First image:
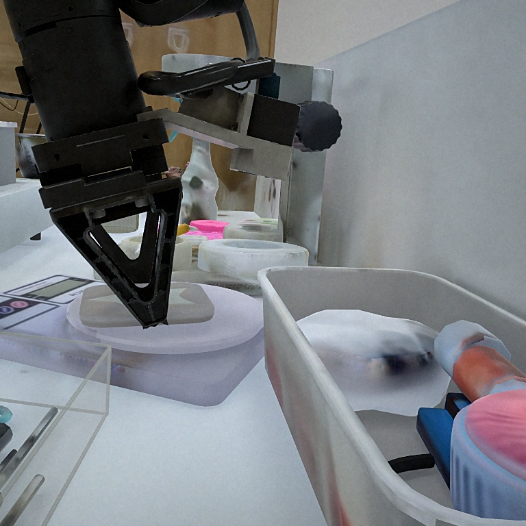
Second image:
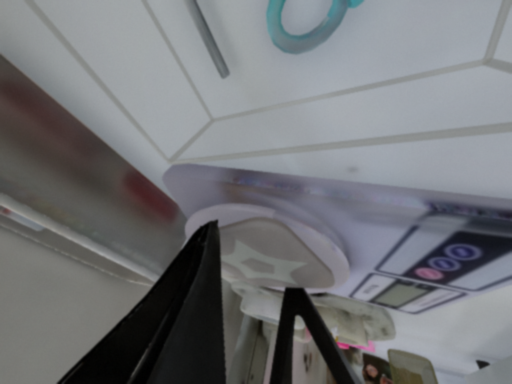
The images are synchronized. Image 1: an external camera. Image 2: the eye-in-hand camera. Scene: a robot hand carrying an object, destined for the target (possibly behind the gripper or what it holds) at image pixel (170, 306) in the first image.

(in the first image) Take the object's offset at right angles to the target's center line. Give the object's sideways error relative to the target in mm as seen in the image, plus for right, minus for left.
-14.7 mm
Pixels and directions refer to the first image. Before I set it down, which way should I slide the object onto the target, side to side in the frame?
Right
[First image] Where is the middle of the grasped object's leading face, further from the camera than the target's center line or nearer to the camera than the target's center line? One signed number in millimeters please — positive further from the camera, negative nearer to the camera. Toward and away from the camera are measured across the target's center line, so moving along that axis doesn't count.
-17.5
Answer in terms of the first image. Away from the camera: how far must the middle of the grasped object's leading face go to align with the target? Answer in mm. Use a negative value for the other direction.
17.5
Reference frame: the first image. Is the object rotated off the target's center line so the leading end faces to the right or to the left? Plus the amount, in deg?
Right, 2.0°
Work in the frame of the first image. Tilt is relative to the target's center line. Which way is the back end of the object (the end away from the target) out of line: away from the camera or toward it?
Away from the camera
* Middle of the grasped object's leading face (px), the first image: [146, 307]
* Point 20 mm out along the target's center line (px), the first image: [171, 275]
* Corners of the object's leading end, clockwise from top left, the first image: [85, 294], [197, 291], [217, 322], [78, 329]
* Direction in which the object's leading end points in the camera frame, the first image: [-0.03, 0.98, 0.18]
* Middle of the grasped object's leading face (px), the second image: [260, 256]
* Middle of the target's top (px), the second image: [258, 262]
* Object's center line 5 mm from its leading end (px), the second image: [258, 264]
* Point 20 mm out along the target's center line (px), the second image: [251, 290]
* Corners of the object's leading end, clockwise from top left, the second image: [186, 236], [273, 210], [339, 278], [254, 278]
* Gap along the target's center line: 4.3 mm
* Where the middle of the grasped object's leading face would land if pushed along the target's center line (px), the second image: [262, 250]
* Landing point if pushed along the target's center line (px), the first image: [146, 314]
